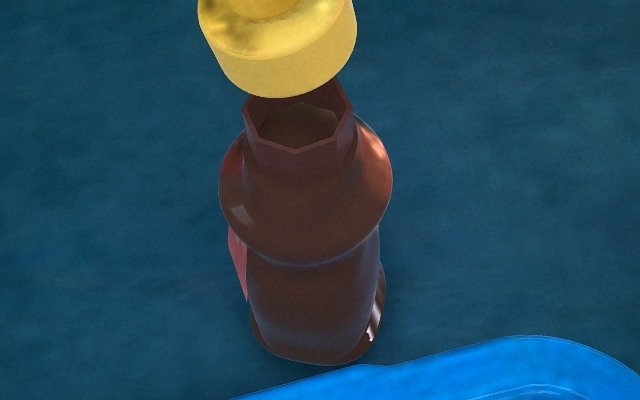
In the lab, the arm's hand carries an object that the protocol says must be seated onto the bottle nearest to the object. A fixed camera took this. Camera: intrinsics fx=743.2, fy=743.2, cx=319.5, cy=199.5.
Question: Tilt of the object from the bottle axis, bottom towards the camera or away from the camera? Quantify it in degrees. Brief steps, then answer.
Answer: Bottom at (288, 41)
10 mm back along its center line: (278, 15)
If it were straight, that would be at (284, 12)
The difference has a component of 1.3 px towards the camera
At about 3.09 px/mm, that's 1.3 / 3.09 = 0.4 mm
Its top leans asin(0.4 / 10) = 2° that way, so its bottom points away from the camera
So: away, 2 degrees
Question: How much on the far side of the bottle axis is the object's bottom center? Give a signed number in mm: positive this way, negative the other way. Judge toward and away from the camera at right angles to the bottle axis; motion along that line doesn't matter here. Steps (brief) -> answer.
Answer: Bottom at (288, 41), bottle at (297, 107)
Gap along the axis ≈ 19.4 mm
Pushed straight on, it lands at (293, 90)
Its miss has a component of 16.7 px away from the camera
Scale that way ≈ 2.94 px/mm
Offset = 16.7 / 2.94 = 5.7 mm
So: 5.7
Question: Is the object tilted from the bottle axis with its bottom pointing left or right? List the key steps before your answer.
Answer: Bottom at (288, 41)
10 mm back along its center line: (278, 15)
If it were straight, that would be at (284, 12)
The difference has a component of 6.8 px left
At about 4.21 px/mm, that's 6.8 / 4.21 = 1.6 mm
Its top leans asin(1.6 / 10) = 9° that way, so its bottom points right
So: right
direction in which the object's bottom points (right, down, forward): [0.20, 0.44, 0.87]
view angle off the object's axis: 41 degrees
